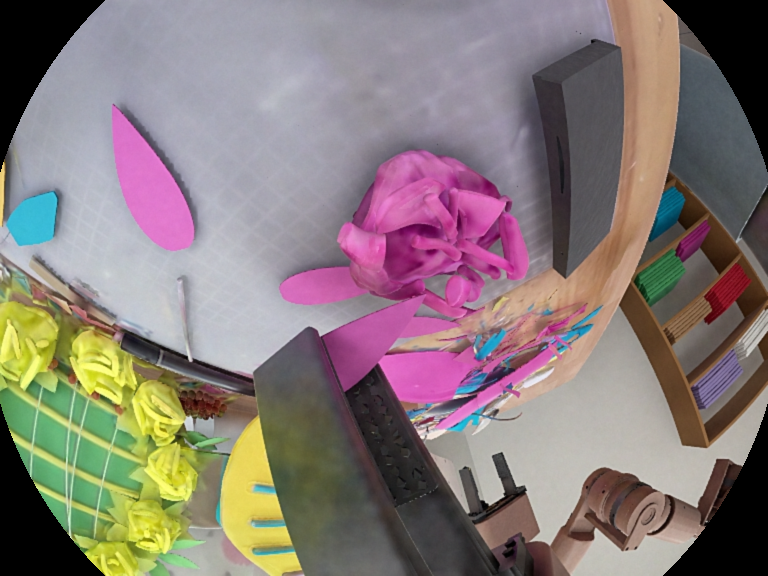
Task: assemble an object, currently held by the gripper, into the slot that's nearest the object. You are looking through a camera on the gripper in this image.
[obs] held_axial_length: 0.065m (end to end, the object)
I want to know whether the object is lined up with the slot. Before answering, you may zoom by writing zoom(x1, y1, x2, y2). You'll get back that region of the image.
zoom(190, 10, 590, 410)
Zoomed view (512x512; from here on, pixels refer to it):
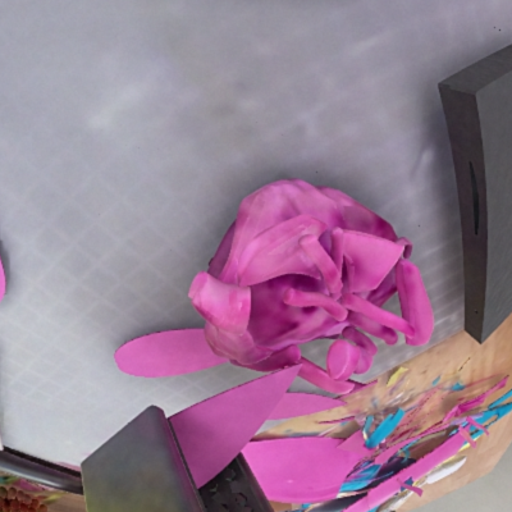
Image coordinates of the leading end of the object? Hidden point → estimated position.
(303, 362)
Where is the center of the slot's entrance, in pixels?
(475, 202)
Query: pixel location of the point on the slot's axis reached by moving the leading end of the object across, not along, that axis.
(297, 354)
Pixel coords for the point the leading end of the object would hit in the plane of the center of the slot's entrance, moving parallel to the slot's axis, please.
(485, 205)
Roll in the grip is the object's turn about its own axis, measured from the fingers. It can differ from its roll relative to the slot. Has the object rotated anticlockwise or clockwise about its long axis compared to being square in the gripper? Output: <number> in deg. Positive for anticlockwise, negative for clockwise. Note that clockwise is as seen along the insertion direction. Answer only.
14
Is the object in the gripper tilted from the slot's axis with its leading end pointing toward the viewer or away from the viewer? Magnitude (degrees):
toward, 1 deg
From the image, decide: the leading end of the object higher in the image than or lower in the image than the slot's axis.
lower
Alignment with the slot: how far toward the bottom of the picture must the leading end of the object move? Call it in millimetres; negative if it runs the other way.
-2.3
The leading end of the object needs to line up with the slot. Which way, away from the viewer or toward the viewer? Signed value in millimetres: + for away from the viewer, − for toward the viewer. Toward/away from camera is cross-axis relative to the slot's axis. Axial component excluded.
2.4
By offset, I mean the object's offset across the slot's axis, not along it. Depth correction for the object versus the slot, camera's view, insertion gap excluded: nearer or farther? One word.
farther
